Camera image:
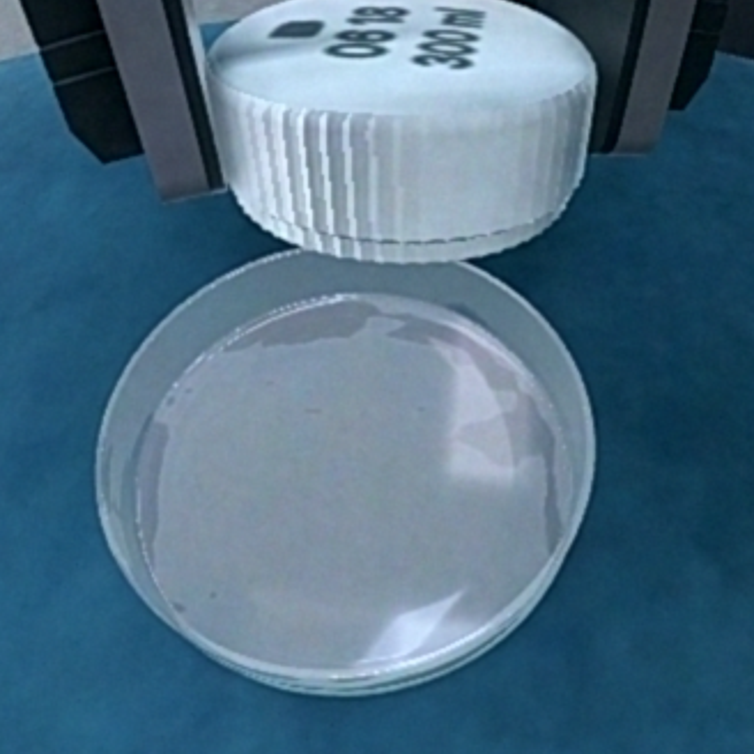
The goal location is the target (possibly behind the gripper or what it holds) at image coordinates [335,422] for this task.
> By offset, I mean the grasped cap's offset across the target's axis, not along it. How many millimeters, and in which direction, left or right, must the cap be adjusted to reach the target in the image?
11.8 mm, left

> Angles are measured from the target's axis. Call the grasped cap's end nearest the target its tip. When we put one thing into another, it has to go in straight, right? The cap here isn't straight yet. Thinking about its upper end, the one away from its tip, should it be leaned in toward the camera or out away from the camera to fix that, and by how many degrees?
In toward the camera, 7 degrees.

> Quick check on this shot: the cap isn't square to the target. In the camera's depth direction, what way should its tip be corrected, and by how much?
Away from the camera, 7°

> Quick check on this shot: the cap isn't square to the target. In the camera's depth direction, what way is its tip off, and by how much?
Toward the camera, 7°

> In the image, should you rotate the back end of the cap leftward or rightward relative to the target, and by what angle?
Leftward, 4°

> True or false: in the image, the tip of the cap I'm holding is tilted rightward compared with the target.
False

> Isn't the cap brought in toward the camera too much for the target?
No

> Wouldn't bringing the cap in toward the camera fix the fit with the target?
Yes
